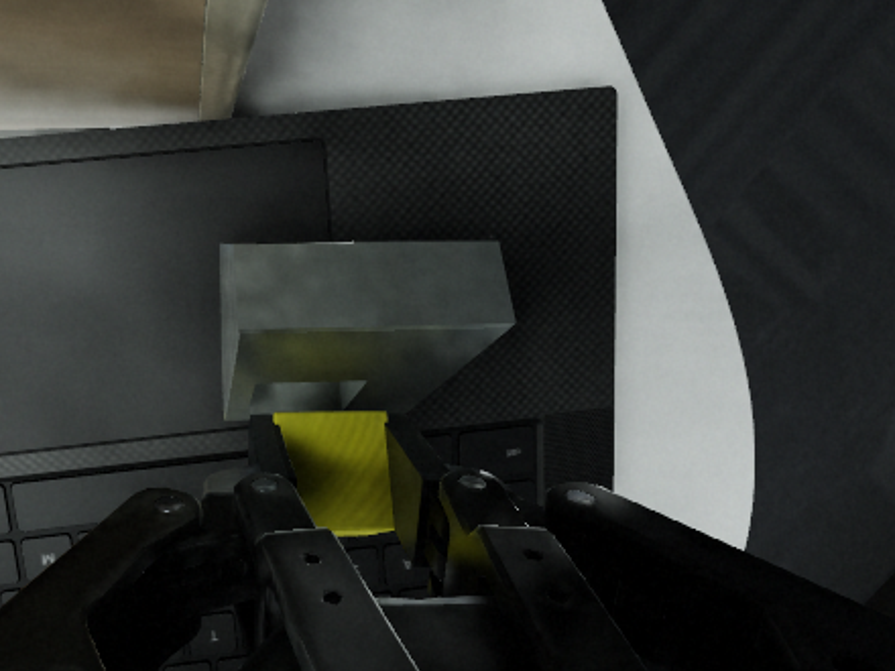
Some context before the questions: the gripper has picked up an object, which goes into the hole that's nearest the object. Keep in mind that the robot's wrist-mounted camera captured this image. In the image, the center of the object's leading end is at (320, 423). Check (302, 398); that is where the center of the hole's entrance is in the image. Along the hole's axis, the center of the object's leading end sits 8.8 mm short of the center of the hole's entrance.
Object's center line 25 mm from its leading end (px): (326, 517)
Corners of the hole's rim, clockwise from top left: (255, 383), (368, 380), (342, 410), (246, 413)
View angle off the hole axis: 75°
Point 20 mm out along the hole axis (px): (308, 468)
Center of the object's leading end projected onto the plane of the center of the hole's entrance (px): (317, 392)
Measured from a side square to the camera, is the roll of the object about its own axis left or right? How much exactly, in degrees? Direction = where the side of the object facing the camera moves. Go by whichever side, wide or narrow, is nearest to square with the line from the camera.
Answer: Right, 11°
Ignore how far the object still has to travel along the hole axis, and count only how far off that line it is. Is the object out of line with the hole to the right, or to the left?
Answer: right
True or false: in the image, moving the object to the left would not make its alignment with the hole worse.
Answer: True
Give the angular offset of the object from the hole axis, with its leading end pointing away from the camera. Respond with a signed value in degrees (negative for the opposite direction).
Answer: -1
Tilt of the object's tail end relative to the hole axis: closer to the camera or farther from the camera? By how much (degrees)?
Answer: Farther, 1°
